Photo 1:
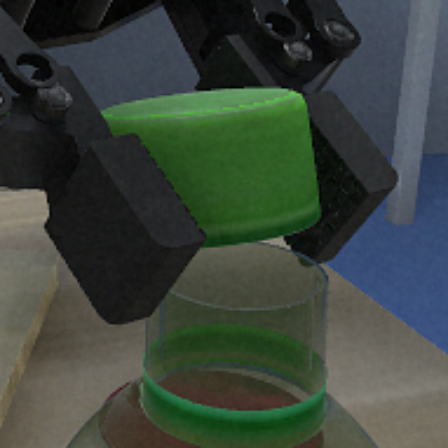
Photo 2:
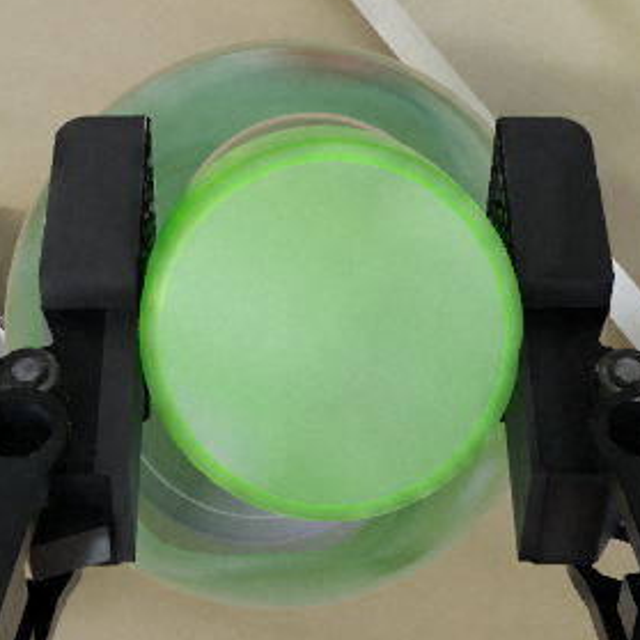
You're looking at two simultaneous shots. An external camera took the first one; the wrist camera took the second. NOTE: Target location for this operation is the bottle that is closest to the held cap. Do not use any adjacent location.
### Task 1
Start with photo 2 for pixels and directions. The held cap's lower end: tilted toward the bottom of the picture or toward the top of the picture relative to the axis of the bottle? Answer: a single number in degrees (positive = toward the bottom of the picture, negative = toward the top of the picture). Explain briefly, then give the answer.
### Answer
Lower end at (322, 302)
10 mm back along its center line: (324, 317)
If it were straight, that would be at (327, 286)
The difference has a component of 30.0 px toward the bottom of the picture
At about 12.52 px/mm, that's 30.0 / 12.52 = 2.4 mm
Its rear end leans asin(2.4 / 10) = 14° that way, so its lower end points toward the top of the picture
Final answer: -14
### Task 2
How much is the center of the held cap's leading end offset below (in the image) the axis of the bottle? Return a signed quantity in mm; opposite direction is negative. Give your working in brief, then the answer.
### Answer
Lower end at (322, 302), bottle at (312, 249)
Gap along the axis ≈ 5.7 mm
Pushed straight on, it lands at (319, 310)
Its miss has a component of 61.5 px toward the bottom of the picture
Scale that way ≈ 11.37 px/mm
Offset = 61.5 / 11.37 = 5.4 mm
Final answer: 5.4
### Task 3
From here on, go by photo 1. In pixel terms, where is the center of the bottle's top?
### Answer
(238, 274)
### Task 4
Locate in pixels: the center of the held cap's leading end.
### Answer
(210, 225)
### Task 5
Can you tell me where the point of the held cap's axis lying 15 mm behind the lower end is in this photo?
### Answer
(201, 121)
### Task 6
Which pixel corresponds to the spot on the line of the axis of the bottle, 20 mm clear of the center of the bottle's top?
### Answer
(247, 139)
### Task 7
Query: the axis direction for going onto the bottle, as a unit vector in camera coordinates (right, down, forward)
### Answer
[0.01, 0.92, 0.38]
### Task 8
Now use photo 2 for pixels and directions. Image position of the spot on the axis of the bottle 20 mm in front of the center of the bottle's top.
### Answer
(321, 210)
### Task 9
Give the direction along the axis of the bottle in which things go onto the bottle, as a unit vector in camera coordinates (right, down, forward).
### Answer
[-0.03, 0.24, 0.97]
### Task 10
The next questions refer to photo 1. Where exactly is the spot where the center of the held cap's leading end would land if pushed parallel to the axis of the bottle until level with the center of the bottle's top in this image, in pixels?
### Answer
(208, 261)
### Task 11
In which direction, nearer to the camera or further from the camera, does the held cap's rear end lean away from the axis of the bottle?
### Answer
further
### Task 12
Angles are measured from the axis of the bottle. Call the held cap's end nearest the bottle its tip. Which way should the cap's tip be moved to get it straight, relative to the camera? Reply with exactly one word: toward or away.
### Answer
away
